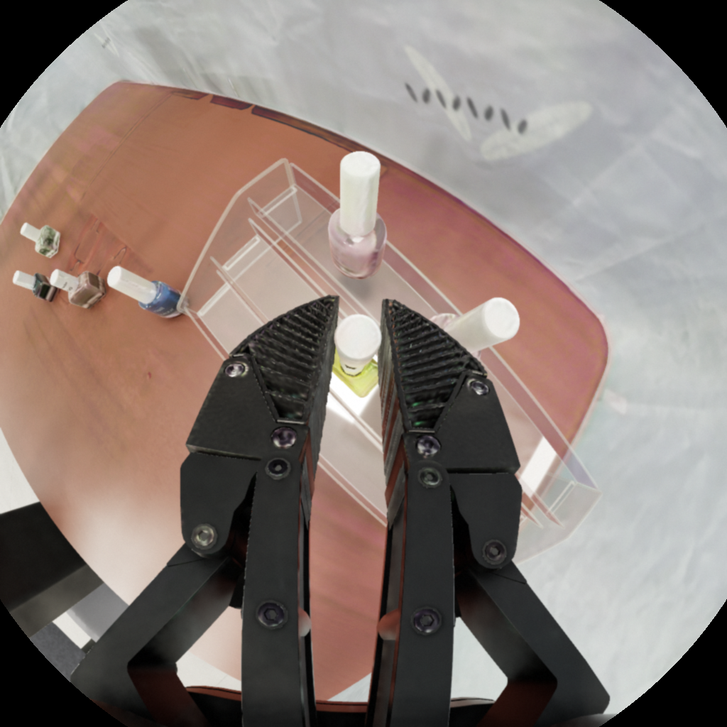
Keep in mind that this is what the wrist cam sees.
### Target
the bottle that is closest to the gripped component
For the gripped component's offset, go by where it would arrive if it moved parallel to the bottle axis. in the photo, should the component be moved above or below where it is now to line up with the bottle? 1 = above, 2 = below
2
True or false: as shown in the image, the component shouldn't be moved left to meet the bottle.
False
